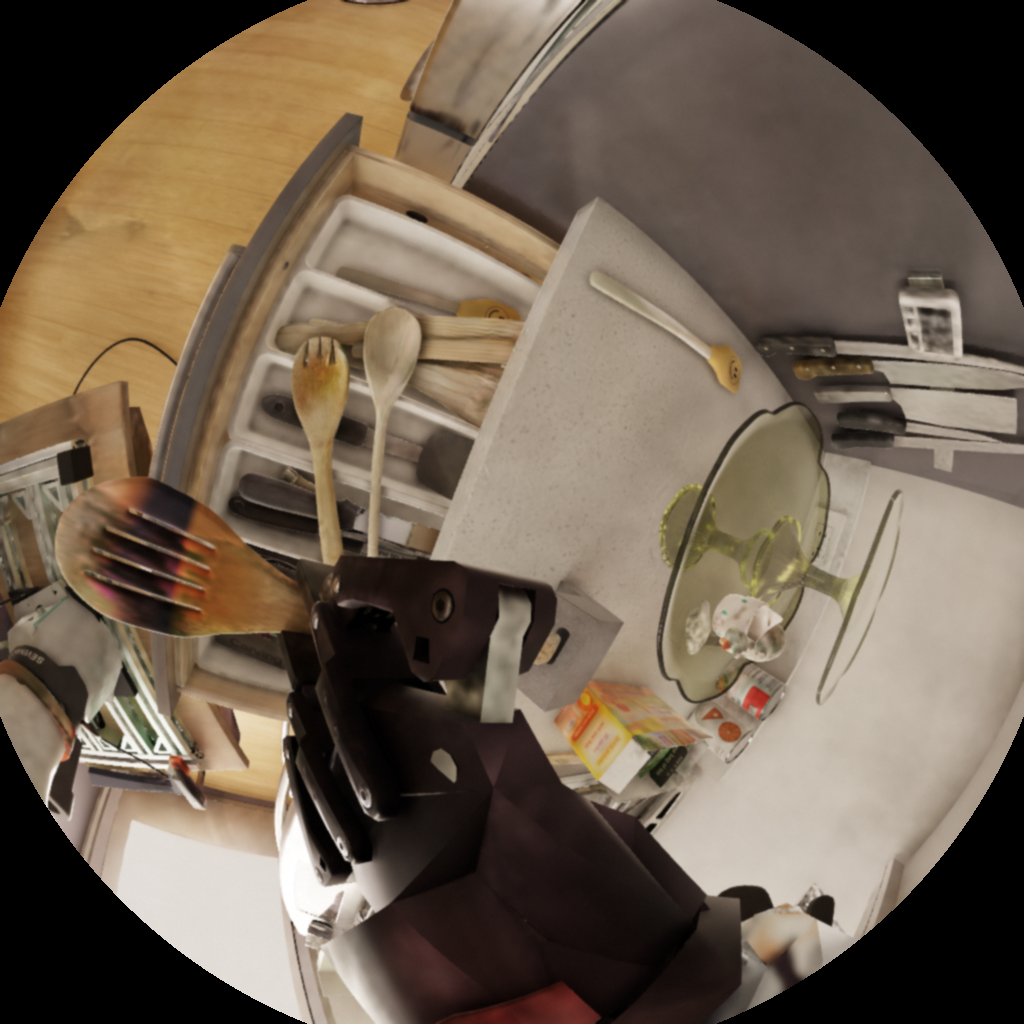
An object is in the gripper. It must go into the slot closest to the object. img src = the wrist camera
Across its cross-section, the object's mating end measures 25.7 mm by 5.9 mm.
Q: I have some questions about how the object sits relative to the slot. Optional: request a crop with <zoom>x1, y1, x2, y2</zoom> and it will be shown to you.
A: <zoom>510, 600, 610, 700</zoom>
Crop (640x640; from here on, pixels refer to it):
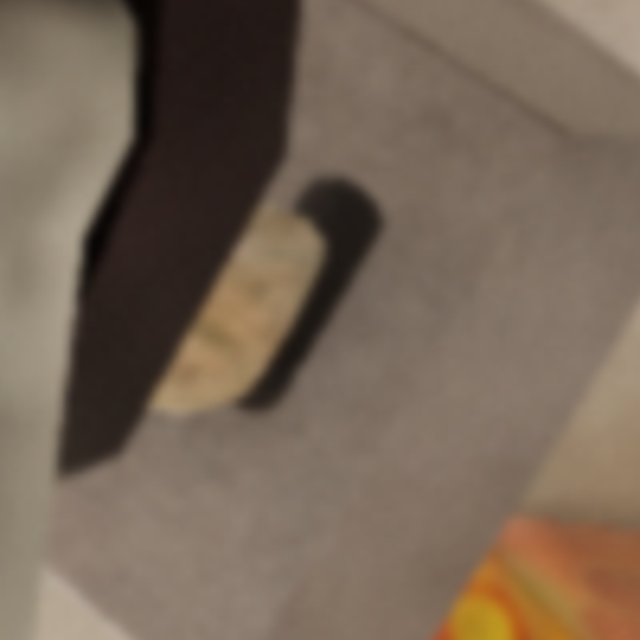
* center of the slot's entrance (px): x=292, y=295
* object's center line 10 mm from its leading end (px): x=228, y=310
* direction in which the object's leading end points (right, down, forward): [0.68, 0.32, 0.66]
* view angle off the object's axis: 37°
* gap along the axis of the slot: 14.7 mm
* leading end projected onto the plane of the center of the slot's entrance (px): x=349, y=312
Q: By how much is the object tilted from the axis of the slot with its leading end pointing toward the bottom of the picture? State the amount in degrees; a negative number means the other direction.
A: 4
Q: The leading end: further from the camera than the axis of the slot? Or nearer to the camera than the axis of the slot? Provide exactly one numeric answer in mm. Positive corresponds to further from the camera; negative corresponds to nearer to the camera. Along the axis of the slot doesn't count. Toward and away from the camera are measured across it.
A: -7.5
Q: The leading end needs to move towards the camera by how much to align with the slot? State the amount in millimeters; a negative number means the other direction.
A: -7.5
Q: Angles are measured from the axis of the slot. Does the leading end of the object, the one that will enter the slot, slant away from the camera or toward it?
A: toward
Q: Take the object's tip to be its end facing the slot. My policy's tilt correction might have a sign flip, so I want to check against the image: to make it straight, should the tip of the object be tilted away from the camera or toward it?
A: The tip should be tilted away from the camera.
